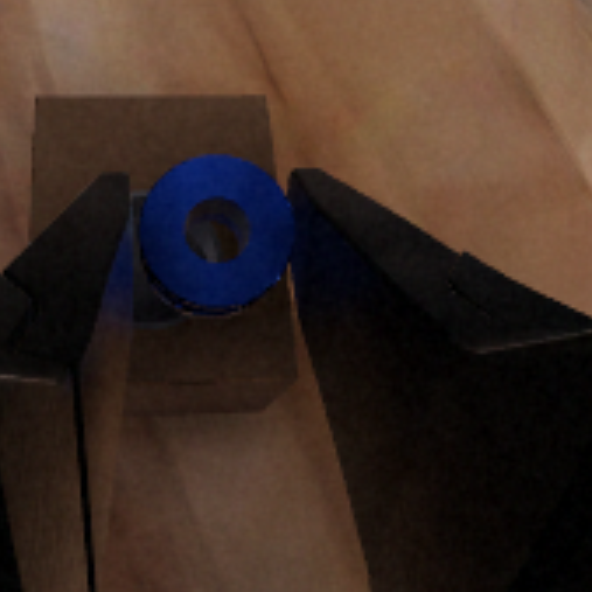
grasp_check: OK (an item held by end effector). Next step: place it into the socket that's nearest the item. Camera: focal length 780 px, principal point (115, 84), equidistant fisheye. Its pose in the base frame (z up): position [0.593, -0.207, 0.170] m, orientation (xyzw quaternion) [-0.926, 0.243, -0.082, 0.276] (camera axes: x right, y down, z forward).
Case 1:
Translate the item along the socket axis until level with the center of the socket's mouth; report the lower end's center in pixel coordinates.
(197, 286)
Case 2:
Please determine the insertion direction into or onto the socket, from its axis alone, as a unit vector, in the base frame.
[0.00, 0.00, -1.00]
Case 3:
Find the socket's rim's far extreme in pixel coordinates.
(163, 198)
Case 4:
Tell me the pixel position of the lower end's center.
(210, 250)
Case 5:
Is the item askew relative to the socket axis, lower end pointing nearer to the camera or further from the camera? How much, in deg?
11° further
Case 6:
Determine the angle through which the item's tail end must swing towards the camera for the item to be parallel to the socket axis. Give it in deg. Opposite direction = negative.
-11
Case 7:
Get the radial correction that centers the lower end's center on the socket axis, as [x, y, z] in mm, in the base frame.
[-4.4, 8.3, 0.0]
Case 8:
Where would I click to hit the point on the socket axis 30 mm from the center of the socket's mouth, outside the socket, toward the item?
(160, 175)
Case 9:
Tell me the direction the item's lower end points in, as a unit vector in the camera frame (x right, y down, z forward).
[0.05, 0.39, 0.92]
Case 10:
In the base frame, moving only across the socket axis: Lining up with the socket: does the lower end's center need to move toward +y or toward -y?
+y
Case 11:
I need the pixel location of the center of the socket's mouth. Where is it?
(148, 257)
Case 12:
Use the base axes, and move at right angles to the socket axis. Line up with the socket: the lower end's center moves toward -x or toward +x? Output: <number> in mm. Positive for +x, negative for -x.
-4.4
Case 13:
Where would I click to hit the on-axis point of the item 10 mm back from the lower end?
(215, 235)
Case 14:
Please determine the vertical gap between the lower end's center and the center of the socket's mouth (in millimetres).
16.2
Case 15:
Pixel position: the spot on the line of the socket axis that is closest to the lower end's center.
(154, 218)
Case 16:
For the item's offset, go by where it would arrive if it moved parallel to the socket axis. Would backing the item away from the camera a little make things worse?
No
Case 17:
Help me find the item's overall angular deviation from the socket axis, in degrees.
11
